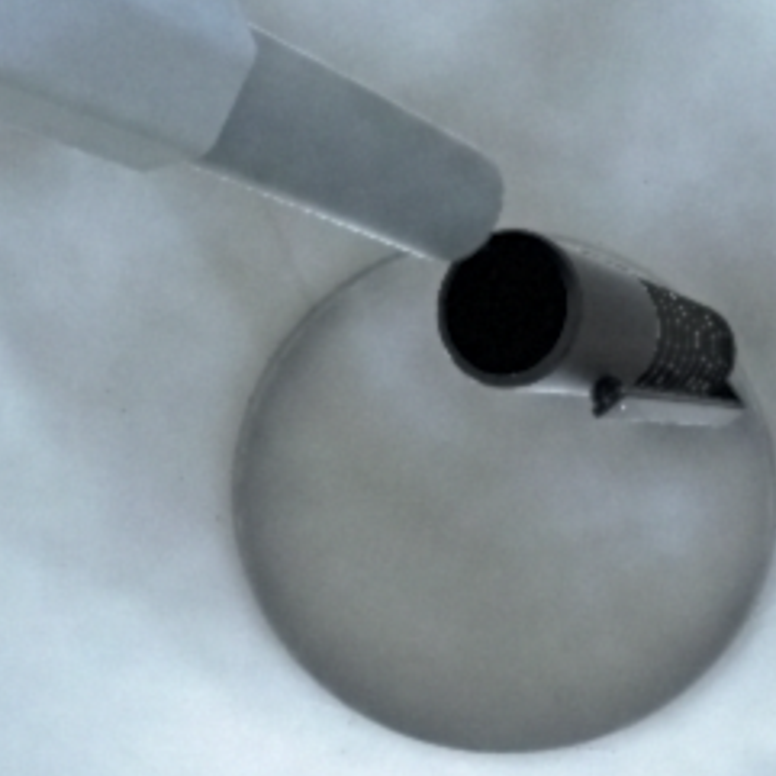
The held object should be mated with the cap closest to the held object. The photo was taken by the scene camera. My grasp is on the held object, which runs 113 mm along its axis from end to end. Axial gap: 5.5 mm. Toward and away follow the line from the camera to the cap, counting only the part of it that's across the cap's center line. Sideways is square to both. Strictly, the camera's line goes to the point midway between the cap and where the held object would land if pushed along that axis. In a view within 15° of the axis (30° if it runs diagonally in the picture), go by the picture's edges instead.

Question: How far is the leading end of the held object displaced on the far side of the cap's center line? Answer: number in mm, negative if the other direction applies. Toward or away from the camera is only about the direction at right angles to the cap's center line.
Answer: +3.8

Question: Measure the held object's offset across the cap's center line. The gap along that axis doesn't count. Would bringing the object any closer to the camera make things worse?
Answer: No

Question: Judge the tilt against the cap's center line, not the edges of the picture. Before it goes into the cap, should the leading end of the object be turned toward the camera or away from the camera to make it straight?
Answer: away

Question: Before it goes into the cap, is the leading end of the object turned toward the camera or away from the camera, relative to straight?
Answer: toward

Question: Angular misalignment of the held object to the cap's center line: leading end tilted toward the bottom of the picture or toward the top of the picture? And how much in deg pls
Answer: Down, 4 deg

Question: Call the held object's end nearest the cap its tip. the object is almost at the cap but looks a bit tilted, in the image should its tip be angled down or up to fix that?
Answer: its tip should be angled up.

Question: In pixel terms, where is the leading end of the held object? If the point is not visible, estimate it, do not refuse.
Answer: [451, 203]

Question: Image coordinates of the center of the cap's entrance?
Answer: [504, 307]

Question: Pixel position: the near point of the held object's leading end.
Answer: [500, 215]

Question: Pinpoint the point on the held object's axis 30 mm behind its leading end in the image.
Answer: [140, 60]

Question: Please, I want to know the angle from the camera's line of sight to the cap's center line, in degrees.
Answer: 27 deg

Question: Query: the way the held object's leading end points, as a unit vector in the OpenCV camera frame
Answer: [0.56, 0.08, 0.83]

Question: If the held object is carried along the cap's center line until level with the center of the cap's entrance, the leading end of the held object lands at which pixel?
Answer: [486, 216]

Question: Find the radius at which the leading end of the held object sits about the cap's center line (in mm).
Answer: 7.4 mm
